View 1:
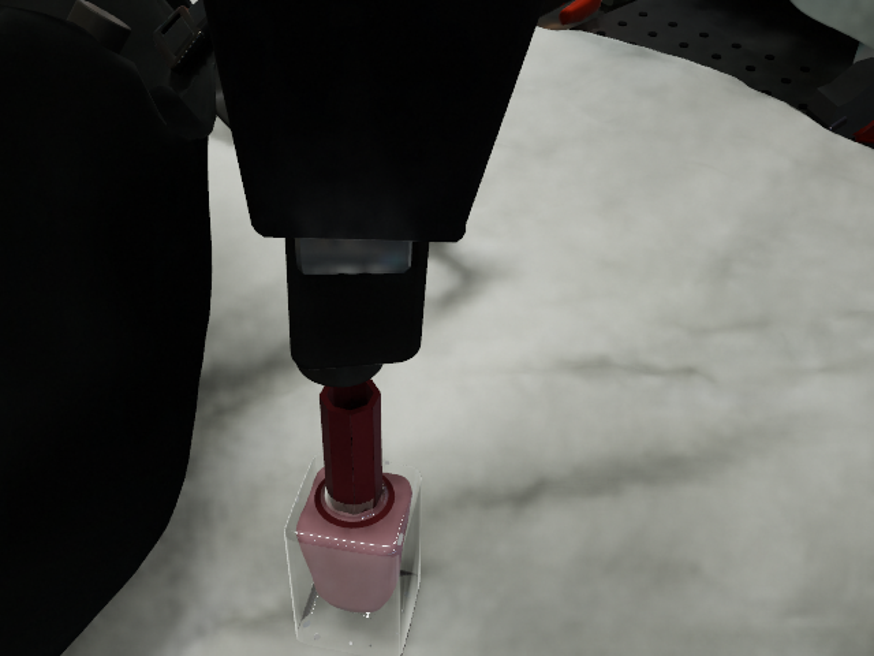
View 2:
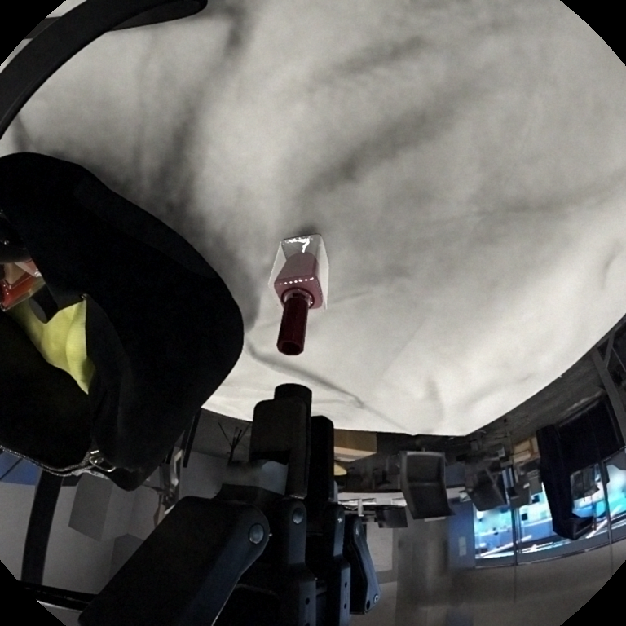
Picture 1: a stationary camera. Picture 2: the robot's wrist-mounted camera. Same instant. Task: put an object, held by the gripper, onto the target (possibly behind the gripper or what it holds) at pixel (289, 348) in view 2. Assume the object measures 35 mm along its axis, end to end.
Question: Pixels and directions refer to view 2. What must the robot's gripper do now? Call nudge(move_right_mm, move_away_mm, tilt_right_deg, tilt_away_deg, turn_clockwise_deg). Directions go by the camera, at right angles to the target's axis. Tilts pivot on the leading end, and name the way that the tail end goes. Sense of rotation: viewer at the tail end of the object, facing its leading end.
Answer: nudge(-4.2, -7.9, -2, 0, 0)
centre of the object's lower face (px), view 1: (340, 357)
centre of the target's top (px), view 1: (349, 393)
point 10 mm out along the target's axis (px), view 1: (348, 357)
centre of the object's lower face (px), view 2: (293, 391)
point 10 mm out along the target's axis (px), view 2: (287, 366)
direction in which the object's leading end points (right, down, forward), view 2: [0.04, -0.74, 0.67]
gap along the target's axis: 17.6 mm
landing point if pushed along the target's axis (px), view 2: (297, 358)
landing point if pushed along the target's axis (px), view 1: (343, 424)
